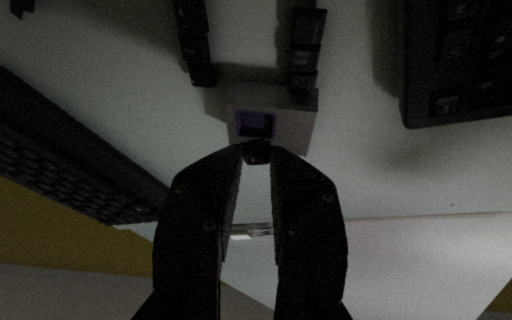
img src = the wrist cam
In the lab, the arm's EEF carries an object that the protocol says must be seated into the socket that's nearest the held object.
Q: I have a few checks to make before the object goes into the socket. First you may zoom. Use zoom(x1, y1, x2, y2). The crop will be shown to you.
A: zoom(220, 70, 320, 170)
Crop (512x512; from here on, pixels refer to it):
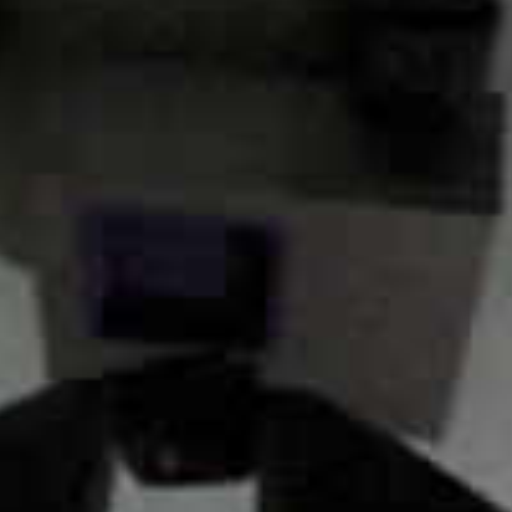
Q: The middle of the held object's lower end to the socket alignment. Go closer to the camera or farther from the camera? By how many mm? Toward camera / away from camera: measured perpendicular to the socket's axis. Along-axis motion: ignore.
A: Farther, 7.8 mm
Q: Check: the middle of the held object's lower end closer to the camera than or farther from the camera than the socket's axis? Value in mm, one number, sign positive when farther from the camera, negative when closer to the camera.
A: -7.8
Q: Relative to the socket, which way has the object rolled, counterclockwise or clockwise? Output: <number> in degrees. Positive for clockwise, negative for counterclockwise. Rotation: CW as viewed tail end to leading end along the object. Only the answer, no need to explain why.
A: -8
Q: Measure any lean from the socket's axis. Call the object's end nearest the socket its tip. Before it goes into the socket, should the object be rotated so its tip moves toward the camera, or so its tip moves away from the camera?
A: It should be rotated so its tip moves toward the camera.
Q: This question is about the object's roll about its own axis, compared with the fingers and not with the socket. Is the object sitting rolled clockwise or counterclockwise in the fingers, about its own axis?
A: Counterclockwise
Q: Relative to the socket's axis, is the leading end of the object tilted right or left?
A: Left
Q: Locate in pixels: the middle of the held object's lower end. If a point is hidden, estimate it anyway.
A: (190, 383)
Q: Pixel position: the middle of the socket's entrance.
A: (180, 286)
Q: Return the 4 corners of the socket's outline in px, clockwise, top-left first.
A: (88, 212), (273, 231), (265, 352), (97, 335)
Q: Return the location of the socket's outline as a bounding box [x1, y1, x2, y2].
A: [88, 212, 273, 352]
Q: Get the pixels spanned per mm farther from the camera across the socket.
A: 5.1
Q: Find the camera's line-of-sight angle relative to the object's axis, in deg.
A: 47 degrees
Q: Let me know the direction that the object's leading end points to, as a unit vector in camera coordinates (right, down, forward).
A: [0.03, -0.77, 0.64]
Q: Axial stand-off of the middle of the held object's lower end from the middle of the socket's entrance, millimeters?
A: 22.3 mm
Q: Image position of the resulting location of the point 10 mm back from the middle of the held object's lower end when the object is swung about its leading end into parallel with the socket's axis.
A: (178, 450)
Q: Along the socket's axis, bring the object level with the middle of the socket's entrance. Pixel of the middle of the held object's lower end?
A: (213, 250)
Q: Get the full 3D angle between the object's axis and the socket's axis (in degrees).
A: 7 degrees
